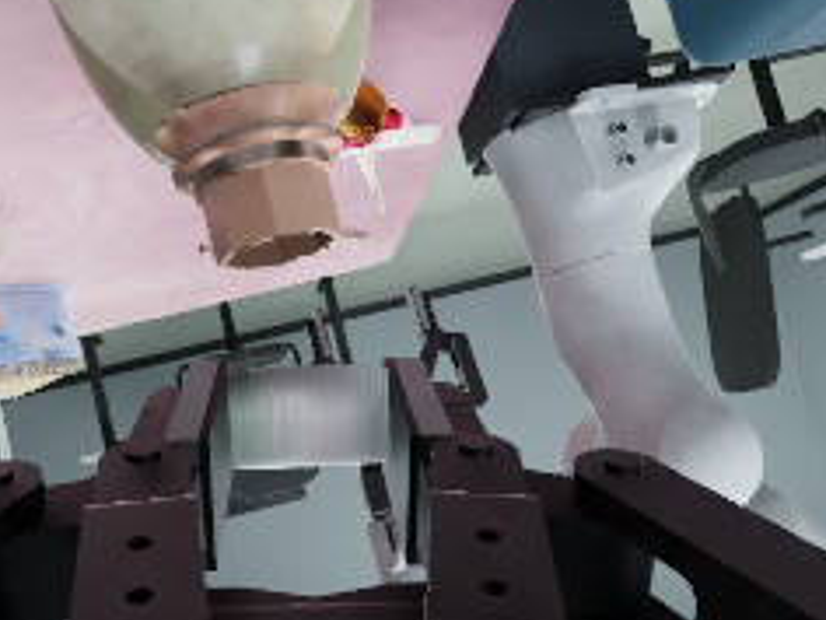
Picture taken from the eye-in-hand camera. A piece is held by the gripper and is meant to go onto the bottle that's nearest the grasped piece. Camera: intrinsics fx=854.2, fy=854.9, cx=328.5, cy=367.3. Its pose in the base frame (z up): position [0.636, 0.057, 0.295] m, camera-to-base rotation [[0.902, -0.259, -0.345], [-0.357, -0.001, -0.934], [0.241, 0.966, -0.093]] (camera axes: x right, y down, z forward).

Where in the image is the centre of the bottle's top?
(280, 251)
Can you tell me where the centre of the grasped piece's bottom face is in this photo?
(308, 373)
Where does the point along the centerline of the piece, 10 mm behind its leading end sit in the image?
(310, 429)
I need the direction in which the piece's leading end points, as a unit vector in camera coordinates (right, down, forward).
[-0.04, -0.99, 0.10]
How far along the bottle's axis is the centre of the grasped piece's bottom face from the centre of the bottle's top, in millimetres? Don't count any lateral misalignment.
22.7 mm
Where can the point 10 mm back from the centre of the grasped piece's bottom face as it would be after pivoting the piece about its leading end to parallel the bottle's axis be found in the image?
(322, 427)
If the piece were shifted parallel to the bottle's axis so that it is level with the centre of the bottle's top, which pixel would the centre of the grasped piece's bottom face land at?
(278, 252)
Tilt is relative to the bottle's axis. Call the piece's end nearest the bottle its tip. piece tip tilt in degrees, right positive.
12
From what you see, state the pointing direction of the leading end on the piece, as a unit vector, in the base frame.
[0.18, -0.08, -0.98]
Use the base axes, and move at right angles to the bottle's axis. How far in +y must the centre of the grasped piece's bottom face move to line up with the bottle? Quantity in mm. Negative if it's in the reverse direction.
0.2
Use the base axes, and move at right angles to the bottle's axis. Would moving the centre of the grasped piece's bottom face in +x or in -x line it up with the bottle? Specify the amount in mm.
0.5 mm +x
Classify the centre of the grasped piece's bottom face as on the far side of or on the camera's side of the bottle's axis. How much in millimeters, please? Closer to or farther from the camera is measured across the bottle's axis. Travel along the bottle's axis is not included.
Hard to tell from this view: probably between 3.0 mm to the camera's side and 8.0 mm to the far side. A closer look or another angle would help.
